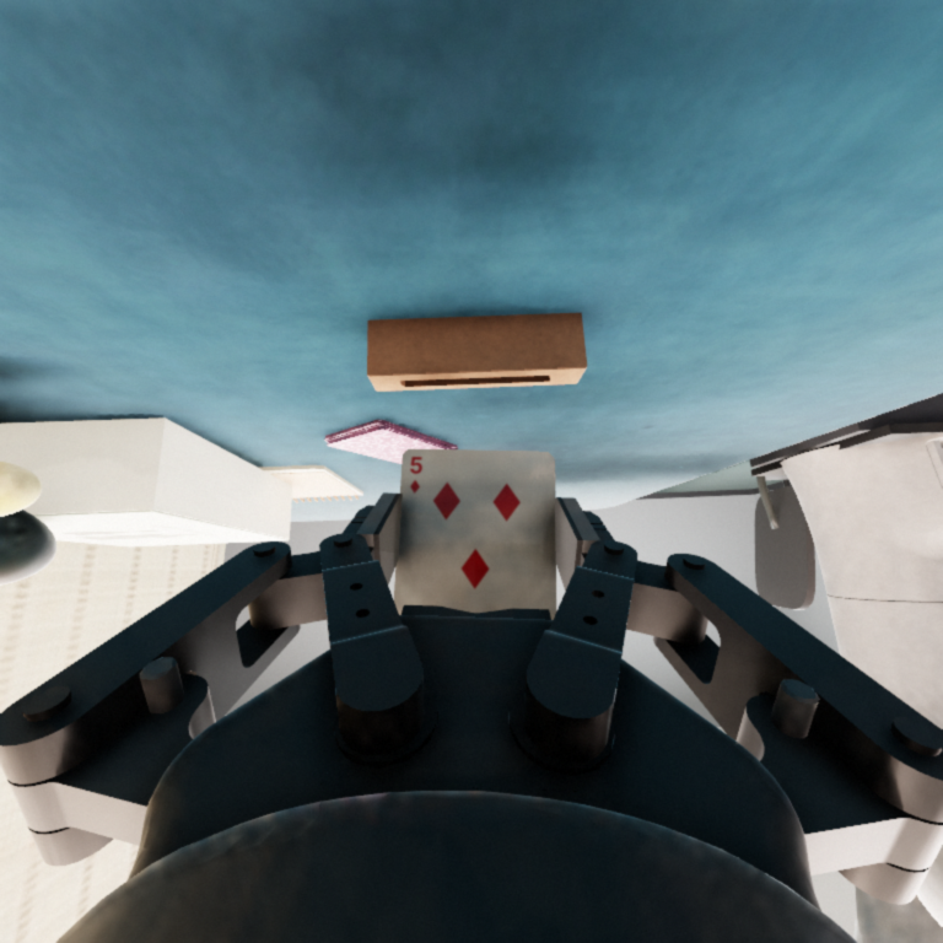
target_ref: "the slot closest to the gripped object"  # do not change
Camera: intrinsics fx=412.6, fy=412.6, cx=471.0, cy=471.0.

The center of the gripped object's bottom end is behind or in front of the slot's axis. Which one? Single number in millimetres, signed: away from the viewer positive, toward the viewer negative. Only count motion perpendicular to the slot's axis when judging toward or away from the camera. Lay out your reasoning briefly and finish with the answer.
Leading end at [479, 450], slot at [476, 381]
Gap along the axis ≈ 27.7 mm
Pushed straight in, it lands at [476, 383]
Its miss has a component of 2.2 px away from the viewer
Scale that way ≈ 1.07 px/mm
Offset = 2.2 / 1.07 = 2.1 mm
Final answer: 2.1
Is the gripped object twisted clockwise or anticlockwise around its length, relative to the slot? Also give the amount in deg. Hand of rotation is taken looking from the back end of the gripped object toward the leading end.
Anticlockwise, 1 deg
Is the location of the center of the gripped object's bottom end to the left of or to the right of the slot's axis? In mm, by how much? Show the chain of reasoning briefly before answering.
Leading end at [479, 450], slot at [476, 381]
Gap along the axis ≈ 27.7 mm
Pushed straight in, it lands at [476, 383]
Its miss has a component of 0.3 px to the left
Scale that way ≈ 2.54 px/mm
Offset = 0.3 / 2.54 = 0.1 mm
Final answer: Left, 0.1 mm
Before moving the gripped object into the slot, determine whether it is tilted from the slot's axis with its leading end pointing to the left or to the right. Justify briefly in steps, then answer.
Leading end at [479, 450]
50 mm back along its center line: [476, 586]
If it were straight, that would be at [485, 586]
The difference has a component of 9.4 px to the left
At about 2.8 px/mm, that's 9.4 / 2.8 = 3.4 mm
Its back end leans asin(3.4 / 50) = 4° that way, so its leading end points to the right
Final answer: Right
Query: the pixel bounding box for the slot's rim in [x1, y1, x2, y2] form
[399, 375, 549, 386]
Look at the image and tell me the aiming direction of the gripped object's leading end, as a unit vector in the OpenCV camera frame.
[0.03, -0.98, 0.20]
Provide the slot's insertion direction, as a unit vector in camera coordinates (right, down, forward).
[-0.04, -0.98, 0.21]
